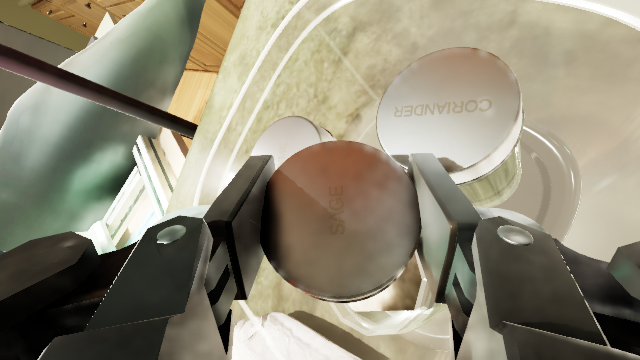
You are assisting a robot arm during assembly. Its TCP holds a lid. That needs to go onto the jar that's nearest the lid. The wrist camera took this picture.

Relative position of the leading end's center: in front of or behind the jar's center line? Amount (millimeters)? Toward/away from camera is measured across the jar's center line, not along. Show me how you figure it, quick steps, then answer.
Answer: Leading end at (339, 224), jar at (367, 273)
Gap along the axis ≈ 15.5 mm
Pushed straight on, it lands at (362, 228)
Its miss has a component of 6.7 px away from the viewer
Scale that way ≈ 2.68 px/mm
Offset = 6.7 / 2.68 = 2.5 mm
=> Behind, 2.5 mm

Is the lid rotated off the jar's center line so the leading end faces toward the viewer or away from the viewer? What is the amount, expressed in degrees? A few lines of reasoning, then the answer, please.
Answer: Leading end at (339, 224)
10 mm back along its center line: (337, 214)
If it were straight, that would be at (321, 220)
The difference has a component of 13.2 px toward the viewer
At about 3.04 px/mm, that's 13.2 / 3.04 = 4.3 mm
Its tail end leans asin(4.3 / 10) = 25° that way, so its leading end points away from the viewer
=> Away, 25 degrees

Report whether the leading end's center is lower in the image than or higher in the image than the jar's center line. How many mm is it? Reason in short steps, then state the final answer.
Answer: Leading end at (339, 224), jar at (367, 273)
Gap along the axis ≈ 15.5 mm
Pushed straight on, it lands at (362, 228)
Its miss has a component of 44.2 px toward the top of the picture
Scale that way ≈ 3.01 px/mm
Offset = 44.2 / 3.01 = 14.7 mm
=> Higher, 14.7 mm

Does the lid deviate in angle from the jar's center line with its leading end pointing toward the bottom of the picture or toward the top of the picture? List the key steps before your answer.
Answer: Leading end at (339, 224)
10 mm back along its center line: (337, 214)
If it were straight, that would be at (321, 220)
The difference has a component of 6.4 px toward the top of the picture
At about 3.61 px/mm, that's 6.4 / 3.61 = 1.8 mm
Its tail end leans asin(1.8 / 10) = 10° that way, so its leading end points toward the bottom of the picture
=> Down

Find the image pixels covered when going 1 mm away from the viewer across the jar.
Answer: 2.8

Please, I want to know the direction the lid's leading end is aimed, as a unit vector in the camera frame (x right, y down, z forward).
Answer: [0.13, 0.40, 0.91]

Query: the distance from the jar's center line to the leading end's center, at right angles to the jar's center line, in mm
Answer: 14.9 mm

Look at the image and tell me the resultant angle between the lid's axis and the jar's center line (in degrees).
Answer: 28 degrees
